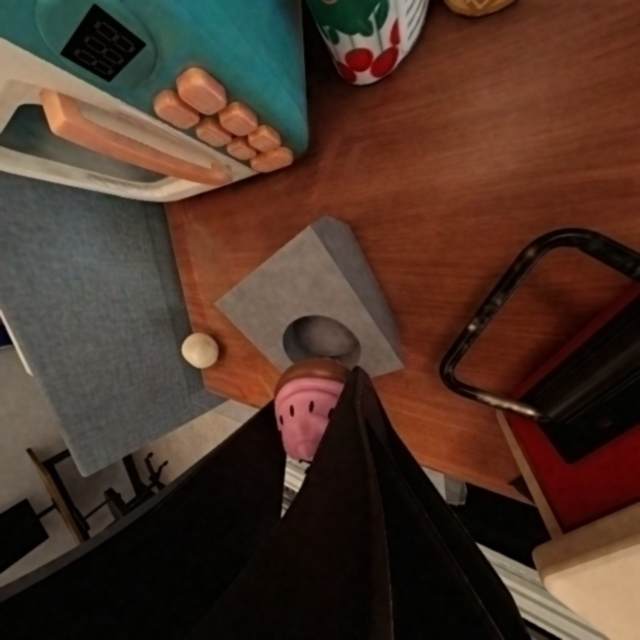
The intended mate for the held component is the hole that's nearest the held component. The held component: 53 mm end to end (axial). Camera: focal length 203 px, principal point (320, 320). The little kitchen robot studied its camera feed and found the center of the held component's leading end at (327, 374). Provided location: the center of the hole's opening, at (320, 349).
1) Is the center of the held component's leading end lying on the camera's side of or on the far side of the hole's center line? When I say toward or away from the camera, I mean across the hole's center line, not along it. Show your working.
Leading end at (327, 374), hole at (320, 349)
Gap along the axis ≈ 13.5 mm
Pushed straight in, it lands at (331, 359)
Its miss has a component of 6.7 px away from the camera
Scale that way ≈ 1.07 px/mm
Offset = 6.7 / 1.07 = 6.3 mm
So: Far side
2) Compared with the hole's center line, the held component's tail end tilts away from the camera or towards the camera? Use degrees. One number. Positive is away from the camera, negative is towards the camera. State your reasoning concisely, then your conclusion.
Leading end at (327, 374)
50 mm back along its center line: (310, 450)
If it were straight, that would be at (307, 460)
The difference has a component of 8.7 px towards the camera
At about 1.04 px/mm, that's 8.7 / 1.04 = 8.4 mm
Its tail end leans asin(8.4 / 50) = 10° that way, so its leading end points away from the camera
So: -10
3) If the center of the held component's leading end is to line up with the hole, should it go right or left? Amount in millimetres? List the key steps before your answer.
Leading end at (327, 374), hole at (320, 349)
Gap along the axis ≈ 13.5 mm
Pushed straight in, it lands at (331, 359)
Its miss has a component of 13.3 px right
Scale that way ≈ 1.46 px/mm
Offset = 13.3 / 1.46 = 9.1 mm
So: 9.1 mm left
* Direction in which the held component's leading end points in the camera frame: [0.18, -0.39, 0.90]
